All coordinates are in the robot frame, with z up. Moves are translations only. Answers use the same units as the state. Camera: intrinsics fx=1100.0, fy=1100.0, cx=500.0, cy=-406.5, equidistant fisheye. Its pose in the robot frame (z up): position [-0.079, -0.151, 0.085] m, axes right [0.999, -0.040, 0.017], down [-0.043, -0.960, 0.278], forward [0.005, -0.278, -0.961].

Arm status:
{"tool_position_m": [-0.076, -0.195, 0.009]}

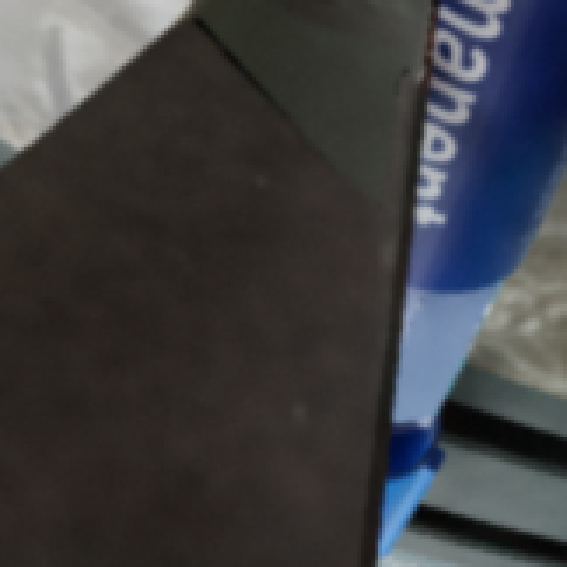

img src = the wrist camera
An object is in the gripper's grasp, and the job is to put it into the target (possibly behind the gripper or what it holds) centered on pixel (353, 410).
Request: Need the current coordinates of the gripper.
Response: [-0.076, -0.195, 0.009]
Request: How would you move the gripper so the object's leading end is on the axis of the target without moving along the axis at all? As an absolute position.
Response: [-0.075, -0.195, 0.007]
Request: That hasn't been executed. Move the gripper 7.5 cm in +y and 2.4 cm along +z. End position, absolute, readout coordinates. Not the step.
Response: [-0.076, -0.120, 0.033]
